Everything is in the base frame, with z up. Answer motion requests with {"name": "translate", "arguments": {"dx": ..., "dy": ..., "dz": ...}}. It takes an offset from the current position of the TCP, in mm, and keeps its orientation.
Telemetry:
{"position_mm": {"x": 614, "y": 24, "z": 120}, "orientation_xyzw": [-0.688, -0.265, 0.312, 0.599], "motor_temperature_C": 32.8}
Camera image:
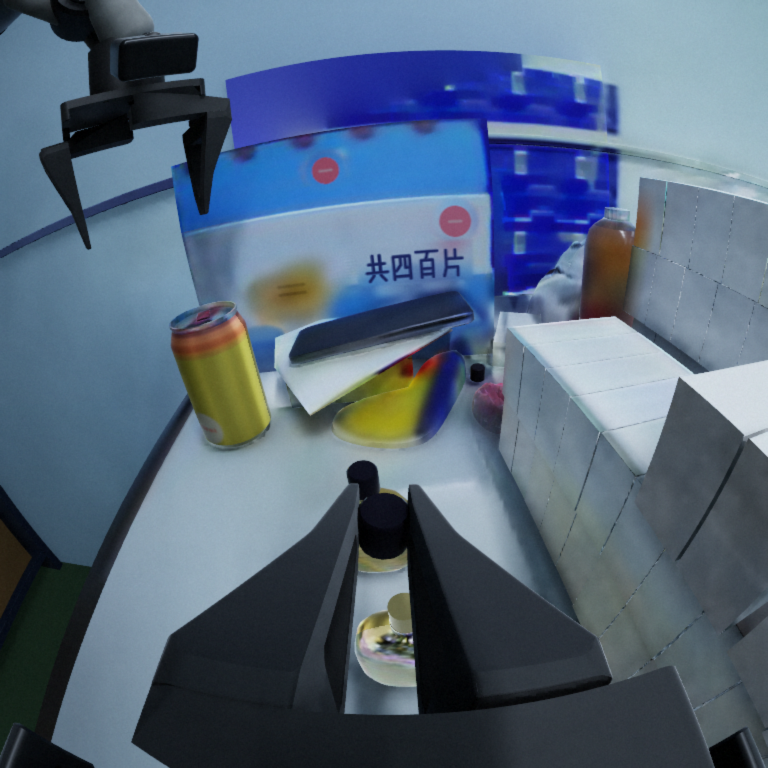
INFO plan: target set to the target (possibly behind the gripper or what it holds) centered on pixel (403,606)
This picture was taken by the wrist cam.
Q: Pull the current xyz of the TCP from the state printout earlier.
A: {"x": 614, "y": 24, "z": 120}
